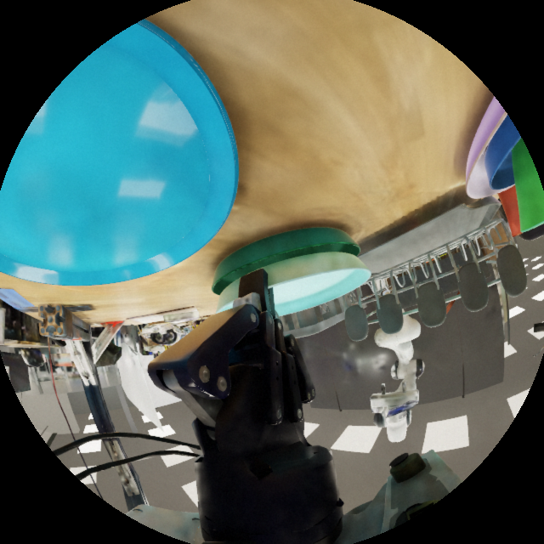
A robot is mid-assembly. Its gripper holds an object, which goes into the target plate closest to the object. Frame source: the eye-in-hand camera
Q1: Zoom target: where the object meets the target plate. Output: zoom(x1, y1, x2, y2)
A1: zoom(80, 140, 370, 430)
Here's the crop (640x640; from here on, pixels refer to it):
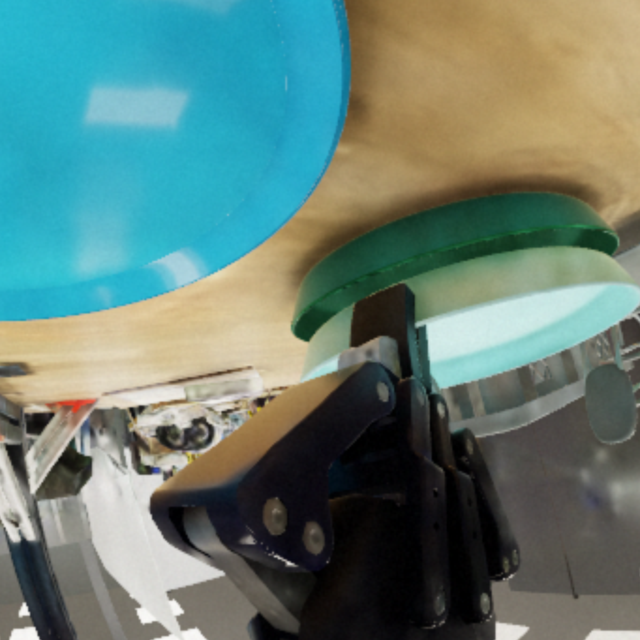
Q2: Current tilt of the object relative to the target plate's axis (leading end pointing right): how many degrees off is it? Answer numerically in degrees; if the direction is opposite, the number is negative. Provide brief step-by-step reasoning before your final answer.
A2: Leading end at [465, 319]
20 mm back along its center line: [475, 354]
If it were straight, that would be at [475, 355]
The difference has a component of 0.1 px left
At about 1.86 px/mm, that's 0.1 / 1.86 = 0.1 mm
Its rear end leans asin(0.1 / 20) = 0° that way
Final answer: 0
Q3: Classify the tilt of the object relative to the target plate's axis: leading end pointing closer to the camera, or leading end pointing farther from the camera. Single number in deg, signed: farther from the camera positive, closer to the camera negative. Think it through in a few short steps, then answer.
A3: If it were straight, the object would be seen about 82° from end-on
It's seen about 75° from end-on
Its rear end leans 82 - 75 = 7° closer to the camera, so its leading end points farther from the camera
Final answer: +7
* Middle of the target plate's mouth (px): [458, 299]
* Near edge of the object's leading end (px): [448, 261]
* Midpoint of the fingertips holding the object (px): [391, 301]
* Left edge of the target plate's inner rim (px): [308, 341]
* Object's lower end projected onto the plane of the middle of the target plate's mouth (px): [459, 298]
